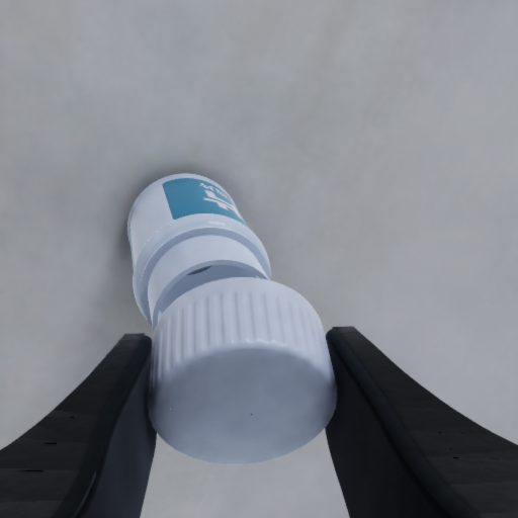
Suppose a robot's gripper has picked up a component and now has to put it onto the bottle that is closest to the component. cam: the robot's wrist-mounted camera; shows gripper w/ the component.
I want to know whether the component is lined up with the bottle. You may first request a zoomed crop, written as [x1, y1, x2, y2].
[90, 190, 410, 510]
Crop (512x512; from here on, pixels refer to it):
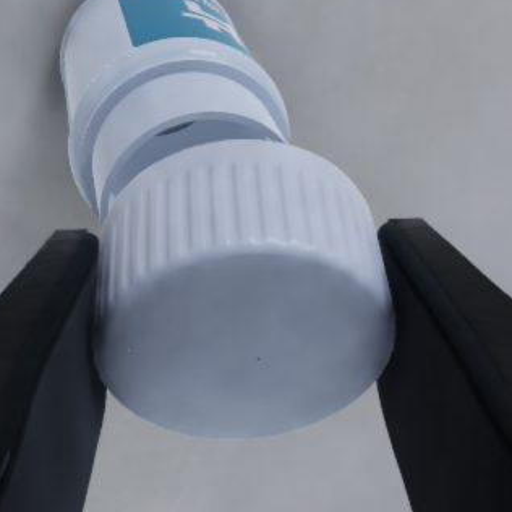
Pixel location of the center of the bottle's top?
[204, 207]
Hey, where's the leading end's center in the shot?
[237, 243]
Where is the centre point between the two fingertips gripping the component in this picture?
[239, 284]
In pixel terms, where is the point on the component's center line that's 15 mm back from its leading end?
[245, 333]
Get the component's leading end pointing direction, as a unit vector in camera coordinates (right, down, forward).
[-0.09, -0.60, 0.80]
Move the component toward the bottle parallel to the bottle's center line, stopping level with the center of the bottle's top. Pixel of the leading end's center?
[214, 186]
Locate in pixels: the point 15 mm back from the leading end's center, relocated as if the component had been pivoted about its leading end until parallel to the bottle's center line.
[263, 308]
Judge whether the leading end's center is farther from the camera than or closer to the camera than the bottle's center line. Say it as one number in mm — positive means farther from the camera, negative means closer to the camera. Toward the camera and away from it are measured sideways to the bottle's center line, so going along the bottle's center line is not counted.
-2.8
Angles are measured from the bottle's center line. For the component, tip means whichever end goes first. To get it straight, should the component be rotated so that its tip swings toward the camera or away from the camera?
Away from the camera
